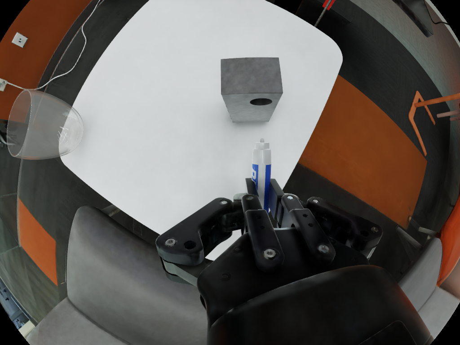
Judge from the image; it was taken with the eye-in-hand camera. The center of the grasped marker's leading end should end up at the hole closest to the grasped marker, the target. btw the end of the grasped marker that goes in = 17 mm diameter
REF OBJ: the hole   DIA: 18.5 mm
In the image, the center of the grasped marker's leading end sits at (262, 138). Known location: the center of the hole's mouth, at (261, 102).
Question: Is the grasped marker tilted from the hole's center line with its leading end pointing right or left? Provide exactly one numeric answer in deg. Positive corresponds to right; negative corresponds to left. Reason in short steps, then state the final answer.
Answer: Leading end at (262, 138)
50 mm back along its center line: (260, 193)
If it were straight, that would be at (263, 195)
The difference has a component of 2.9 px left
At about 1.12 px/mm, that's 2.9 / 1.12 = 2.6 mm
Its tail end leans asin(2.6 / 50) = 3° that way, so its leading end points right
Answer: 3
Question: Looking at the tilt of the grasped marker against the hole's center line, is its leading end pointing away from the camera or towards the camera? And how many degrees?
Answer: Towards, 8 degrees
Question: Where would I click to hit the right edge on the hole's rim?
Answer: (272, 101)
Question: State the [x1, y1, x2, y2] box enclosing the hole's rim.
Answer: [249, 98, 272, 105]
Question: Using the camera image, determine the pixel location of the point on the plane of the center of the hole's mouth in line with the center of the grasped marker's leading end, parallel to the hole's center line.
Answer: (260, 106)
